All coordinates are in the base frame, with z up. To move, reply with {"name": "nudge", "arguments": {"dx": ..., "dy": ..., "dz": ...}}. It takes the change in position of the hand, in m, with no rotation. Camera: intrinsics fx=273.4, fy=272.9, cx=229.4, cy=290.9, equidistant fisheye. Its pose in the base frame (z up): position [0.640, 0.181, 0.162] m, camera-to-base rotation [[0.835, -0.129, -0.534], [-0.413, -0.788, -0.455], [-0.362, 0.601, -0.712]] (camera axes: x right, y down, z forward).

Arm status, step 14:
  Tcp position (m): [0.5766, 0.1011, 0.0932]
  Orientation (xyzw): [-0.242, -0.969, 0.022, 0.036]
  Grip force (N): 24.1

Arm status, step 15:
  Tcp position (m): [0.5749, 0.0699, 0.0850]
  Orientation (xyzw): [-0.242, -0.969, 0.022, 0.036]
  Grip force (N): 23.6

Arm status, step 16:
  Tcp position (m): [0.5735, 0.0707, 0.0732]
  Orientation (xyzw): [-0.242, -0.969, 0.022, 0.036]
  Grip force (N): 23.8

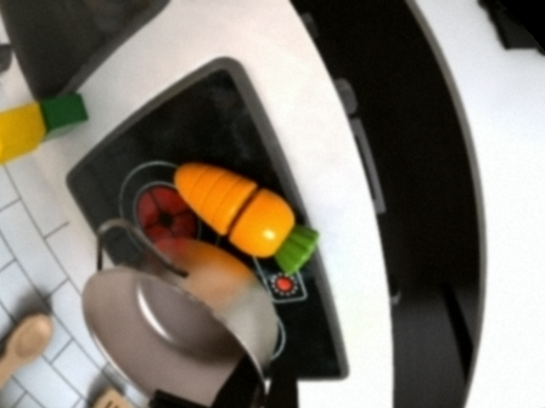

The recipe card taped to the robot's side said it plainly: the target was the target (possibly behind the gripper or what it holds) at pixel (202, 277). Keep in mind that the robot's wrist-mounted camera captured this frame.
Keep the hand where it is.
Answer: {"name": "nudge", "arguments": {"dx": 0.0000, "dy": 0.0000, "dz": 0.0000}}

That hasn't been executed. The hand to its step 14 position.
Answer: {"name": "nudge", "arguments": {"dx": 0.0031, "dy": 0.0304, "dz": 0.0200}}
